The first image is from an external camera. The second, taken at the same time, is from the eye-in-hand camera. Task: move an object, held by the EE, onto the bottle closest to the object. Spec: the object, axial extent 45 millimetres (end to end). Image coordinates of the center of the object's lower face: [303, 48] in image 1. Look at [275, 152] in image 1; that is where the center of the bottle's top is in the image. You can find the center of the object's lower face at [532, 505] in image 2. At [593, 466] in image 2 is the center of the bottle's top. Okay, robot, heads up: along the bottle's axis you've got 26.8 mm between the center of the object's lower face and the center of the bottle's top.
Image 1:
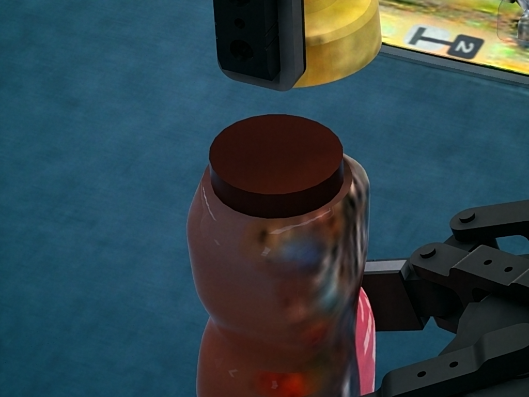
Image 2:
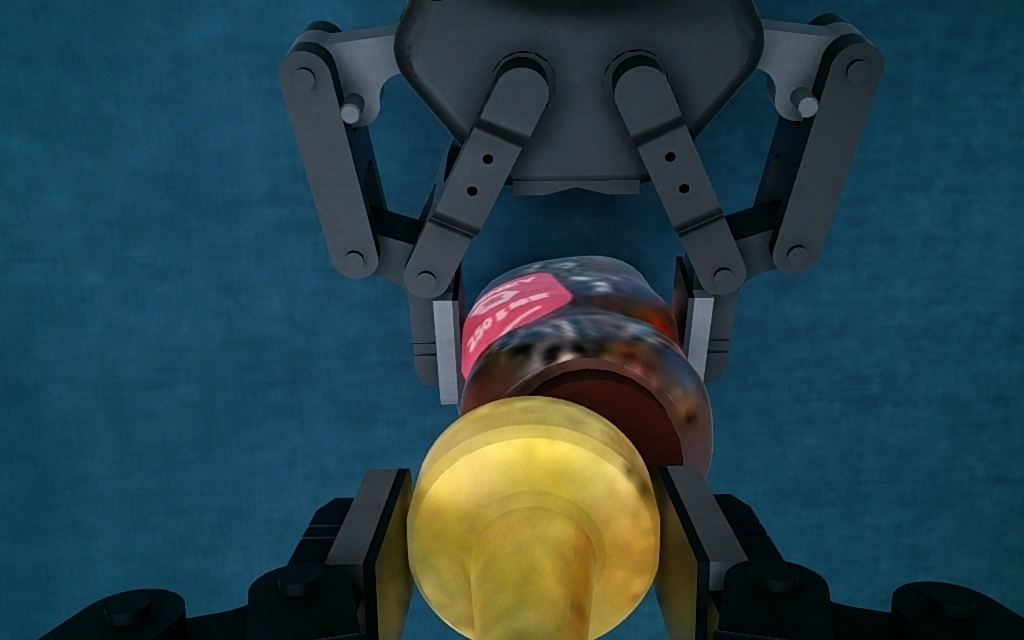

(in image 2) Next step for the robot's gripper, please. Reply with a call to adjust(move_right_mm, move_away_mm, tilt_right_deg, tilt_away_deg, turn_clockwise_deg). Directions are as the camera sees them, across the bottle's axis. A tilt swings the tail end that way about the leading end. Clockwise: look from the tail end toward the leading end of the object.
adjust(12.5, 4.9, 2, -4, 0)
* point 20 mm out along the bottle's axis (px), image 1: [273, 92]
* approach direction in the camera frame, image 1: [0.04, 0.78, 0.62]
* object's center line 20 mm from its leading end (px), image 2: [533, 565]
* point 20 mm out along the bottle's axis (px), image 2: [603, 505]
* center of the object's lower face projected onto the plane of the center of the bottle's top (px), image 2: [529, 453]
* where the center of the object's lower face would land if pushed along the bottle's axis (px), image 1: [305, 128]
